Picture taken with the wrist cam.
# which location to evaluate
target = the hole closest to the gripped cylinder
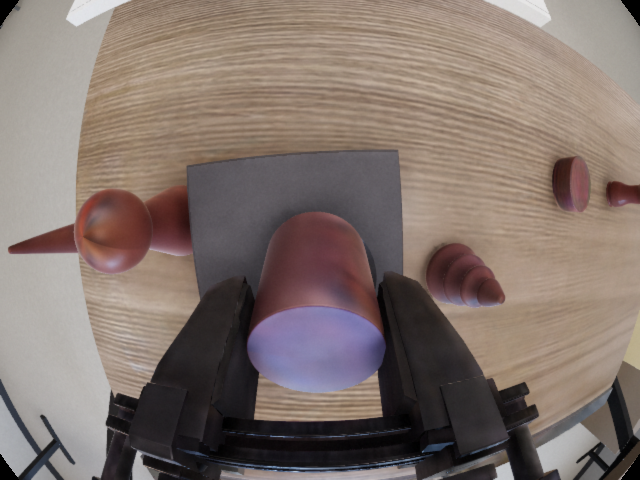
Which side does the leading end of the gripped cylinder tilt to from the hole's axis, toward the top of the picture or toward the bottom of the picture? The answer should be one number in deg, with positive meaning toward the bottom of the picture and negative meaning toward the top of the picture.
-26
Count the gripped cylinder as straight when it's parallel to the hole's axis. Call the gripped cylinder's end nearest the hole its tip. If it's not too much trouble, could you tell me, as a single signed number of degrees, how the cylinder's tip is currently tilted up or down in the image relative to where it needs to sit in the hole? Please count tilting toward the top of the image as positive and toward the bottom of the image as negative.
+26°
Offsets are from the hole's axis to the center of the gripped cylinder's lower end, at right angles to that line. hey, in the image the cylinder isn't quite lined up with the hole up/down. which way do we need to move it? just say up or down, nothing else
down
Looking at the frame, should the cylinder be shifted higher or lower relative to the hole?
Lower
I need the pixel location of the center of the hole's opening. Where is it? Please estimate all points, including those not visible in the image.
(329, 280)
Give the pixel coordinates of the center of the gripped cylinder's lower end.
(316, 262)
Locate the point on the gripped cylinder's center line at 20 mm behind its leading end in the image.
(316, 302)
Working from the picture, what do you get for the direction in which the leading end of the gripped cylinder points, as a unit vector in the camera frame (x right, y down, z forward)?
[0.00, -0.54, 0.84]
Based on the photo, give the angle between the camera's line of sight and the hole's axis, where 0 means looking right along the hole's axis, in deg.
17
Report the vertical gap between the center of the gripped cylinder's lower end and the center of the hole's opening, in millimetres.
11.8
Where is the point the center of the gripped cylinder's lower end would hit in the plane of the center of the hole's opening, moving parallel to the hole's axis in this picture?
(316, 256)
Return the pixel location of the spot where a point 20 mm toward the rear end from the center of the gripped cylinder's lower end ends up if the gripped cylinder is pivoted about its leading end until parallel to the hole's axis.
(317, 276)
